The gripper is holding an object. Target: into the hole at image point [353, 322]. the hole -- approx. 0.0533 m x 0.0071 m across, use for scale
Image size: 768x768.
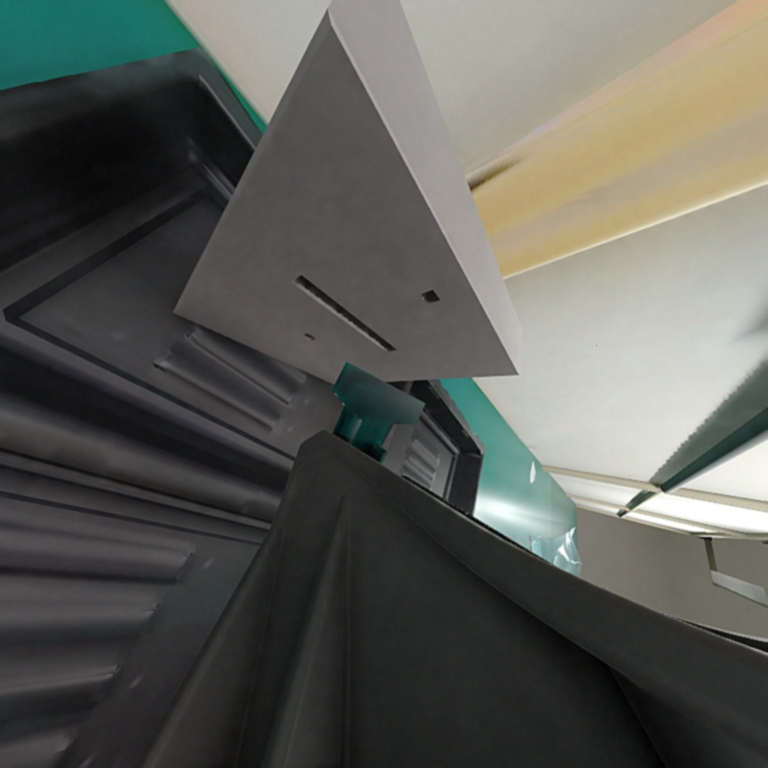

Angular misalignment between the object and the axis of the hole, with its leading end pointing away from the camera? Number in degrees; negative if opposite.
-18
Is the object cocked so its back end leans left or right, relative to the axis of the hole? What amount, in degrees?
12° left
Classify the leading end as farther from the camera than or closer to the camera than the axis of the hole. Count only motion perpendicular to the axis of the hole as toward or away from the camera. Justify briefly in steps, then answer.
Leading end at [392, 384], hole at [353, 322]
Gap along the axis ≈ 20.3 mm
Pushed straight in, it lands at [401, 342]
Its miss has a component of 6.9 px farther from the camera
Scale that way ≈ 1.13 px/mm
Offset = 6.9 / 1.13 = 6.1 mm
=> Farther
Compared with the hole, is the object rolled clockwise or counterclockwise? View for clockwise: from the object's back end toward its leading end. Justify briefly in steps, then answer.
Across its leading end, its midline runs from [347, 362] to [425, 400]
Matched to the hole, that would run from [351, 363] to [421, 398]
So it's rolled about 6° counterclockwise
=> Counterclockwise
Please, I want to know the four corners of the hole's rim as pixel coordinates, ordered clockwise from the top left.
[291, 282], [301, 274], [397, 350], [386, 351]
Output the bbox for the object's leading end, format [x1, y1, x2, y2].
[346, 361, 426, 400]
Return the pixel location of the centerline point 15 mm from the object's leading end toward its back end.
[376, 415]
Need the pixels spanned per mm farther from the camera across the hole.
1.3
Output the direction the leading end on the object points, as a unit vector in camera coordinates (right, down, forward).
[0.44, -0.90, -0.01]
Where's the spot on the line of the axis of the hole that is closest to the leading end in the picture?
[340, 366]
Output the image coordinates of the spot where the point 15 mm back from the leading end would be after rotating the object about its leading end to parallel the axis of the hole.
[384, 418]
